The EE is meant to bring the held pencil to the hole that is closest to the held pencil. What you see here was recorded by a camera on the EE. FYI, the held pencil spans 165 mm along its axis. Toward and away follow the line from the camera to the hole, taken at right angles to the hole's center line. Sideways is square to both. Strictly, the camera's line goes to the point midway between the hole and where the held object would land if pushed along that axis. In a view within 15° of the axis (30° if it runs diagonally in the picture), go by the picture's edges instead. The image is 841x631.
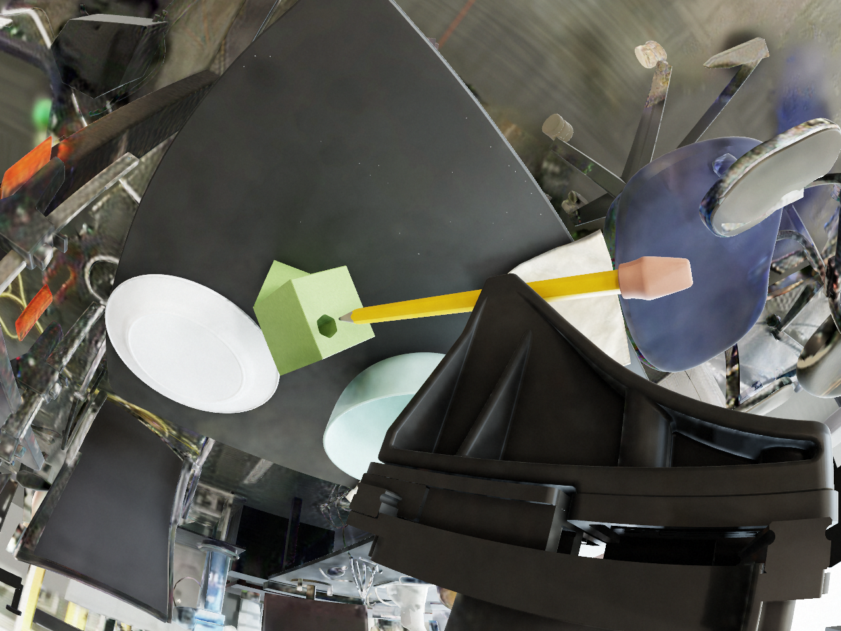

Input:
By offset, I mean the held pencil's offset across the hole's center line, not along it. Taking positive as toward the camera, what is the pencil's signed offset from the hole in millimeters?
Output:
+1.7 mm
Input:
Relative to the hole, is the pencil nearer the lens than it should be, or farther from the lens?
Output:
Nearer
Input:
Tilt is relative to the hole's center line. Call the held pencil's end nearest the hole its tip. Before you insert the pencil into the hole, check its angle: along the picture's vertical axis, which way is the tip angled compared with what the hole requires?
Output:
Up
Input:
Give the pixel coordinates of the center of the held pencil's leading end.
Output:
(339, 319)
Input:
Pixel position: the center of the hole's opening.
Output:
(327, 326)
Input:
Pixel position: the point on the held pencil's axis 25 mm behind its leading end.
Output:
(371, 314)
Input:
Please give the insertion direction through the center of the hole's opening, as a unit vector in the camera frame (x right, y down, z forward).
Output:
[-0.71, 0.29, 0.65]
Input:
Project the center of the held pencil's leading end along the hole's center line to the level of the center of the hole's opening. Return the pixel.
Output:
(324, 326)
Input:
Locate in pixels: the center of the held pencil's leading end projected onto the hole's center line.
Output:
(342, 318)
